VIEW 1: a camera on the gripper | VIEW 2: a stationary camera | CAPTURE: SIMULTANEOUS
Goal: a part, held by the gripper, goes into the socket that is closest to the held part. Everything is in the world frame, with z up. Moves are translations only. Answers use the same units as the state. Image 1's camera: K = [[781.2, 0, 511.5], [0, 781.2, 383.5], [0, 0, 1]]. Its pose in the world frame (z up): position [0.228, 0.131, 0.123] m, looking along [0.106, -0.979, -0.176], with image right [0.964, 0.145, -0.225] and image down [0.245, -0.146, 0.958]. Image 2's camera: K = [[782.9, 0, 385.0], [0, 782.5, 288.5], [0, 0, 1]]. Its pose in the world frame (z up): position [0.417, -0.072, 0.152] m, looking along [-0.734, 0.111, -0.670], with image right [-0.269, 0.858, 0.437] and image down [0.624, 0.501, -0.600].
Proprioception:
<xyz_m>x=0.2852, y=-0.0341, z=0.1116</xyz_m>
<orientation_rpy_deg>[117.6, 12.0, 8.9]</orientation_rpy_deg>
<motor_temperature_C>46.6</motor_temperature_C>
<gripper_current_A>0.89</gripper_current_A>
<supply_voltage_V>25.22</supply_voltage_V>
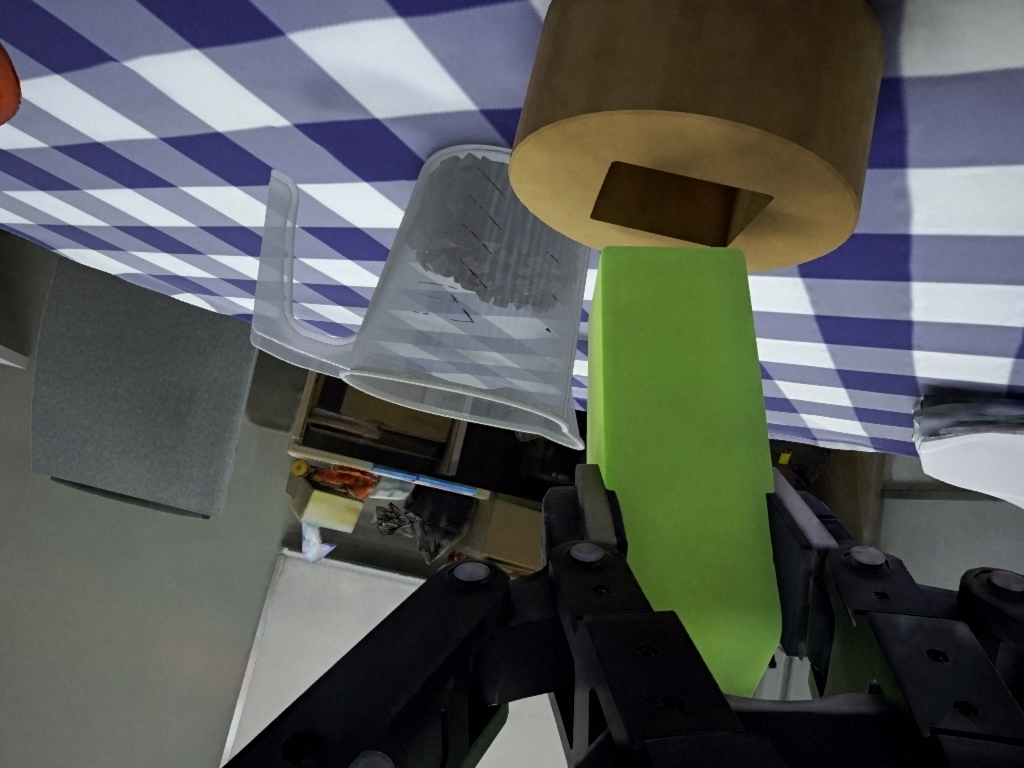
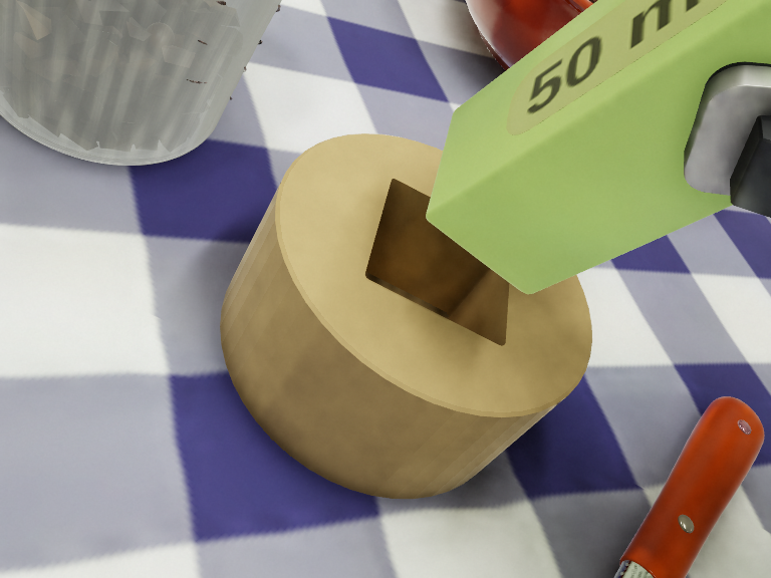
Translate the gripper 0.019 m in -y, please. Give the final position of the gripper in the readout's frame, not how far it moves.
x=0.2852, y=-0.0531, z=0.1116
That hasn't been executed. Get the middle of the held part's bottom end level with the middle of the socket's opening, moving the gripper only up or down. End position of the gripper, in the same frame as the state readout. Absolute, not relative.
x=0.2852, y=-0.0341, z=0.0938
